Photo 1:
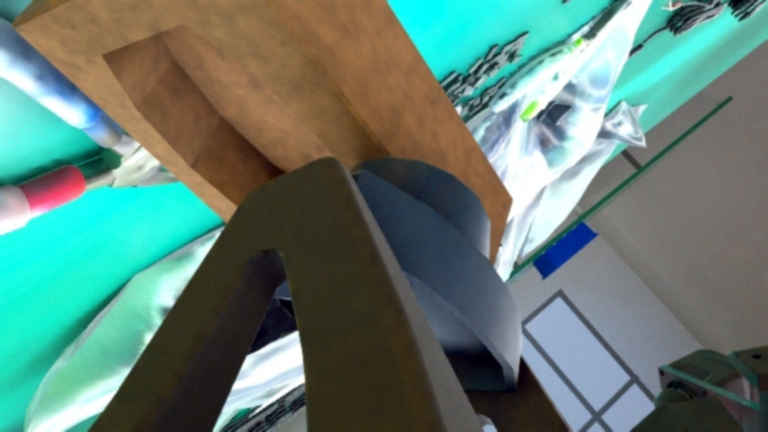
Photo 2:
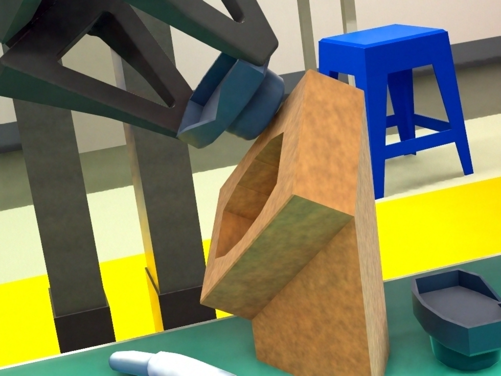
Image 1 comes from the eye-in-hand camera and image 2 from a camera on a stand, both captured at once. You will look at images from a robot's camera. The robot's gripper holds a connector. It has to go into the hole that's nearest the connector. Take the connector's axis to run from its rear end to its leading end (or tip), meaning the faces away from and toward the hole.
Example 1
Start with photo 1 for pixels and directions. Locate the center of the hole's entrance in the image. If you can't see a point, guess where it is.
(251, 156)

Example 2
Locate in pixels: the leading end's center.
(417, 202)

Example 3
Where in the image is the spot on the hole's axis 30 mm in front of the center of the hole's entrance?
(170, 296)

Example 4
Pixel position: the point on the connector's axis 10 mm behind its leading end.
(405, 254)

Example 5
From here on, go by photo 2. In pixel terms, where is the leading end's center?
(267, 111)

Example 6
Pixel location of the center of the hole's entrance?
(247, 197)

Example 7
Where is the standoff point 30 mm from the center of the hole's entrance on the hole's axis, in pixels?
(170, 170)

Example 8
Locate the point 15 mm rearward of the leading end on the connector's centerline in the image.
(232, 92)

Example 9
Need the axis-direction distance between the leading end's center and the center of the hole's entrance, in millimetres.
2

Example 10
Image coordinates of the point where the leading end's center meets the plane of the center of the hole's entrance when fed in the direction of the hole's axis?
(273, 114)

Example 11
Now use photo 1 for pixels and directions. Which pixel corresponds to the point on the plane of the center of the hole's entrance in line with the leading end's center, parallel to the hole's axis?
(421, 191)

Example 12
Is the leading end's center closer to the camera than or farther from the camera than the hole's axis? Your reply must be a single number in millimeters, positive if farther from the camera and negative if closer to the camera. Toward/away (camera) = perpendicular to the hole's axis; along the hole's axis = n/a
-14

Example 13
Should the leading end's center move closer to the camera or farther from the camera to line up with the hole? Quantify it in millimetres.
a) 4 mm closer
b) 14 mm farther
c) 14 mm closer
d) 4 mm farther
b

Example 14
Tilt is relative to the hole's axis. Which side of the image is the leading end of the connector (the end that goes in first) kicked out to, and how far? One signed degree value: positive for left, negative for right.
7°

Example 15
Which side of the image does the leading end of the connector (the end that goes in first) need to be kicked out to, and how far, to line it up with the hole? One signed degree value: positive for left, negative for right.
-7°
